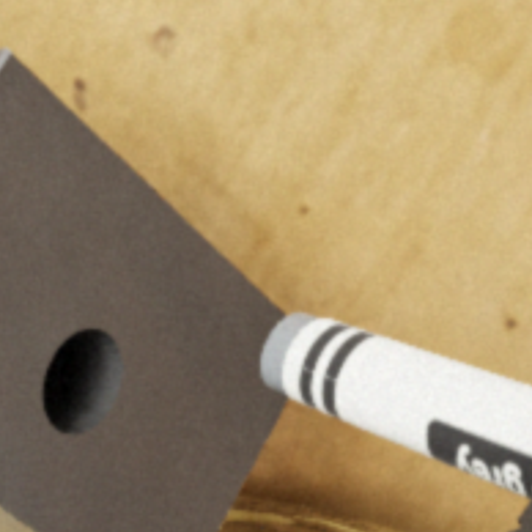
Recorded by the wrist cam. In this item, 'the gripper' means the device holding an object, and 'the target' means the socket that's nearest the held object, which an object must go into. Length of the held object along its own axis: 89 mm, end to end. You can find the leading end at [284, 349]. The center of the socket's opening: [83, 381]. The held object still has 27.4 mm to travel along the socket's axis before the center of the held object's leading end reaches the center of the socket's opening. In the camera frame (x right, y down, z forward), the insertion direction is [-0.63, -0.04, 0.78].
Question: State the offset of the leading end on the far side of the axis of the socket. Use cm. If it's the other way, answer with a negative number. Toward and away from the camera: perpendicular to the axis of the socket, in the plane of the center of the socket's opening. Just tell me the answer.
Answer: 0.5
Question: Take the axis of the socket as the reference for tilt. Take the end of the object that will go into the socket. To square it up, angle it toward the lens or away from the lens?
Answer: Toward the lens
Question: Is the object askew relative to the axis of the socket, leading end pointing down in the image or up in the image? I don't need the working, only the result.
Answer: Up
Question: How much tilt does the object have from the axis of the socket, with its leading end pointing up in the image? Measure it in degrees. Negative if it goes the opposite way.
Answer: 11
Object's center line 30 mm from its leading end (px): [482, 422]
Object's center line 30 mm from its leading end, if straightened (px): [516, 357]
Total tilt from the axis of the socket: 12°
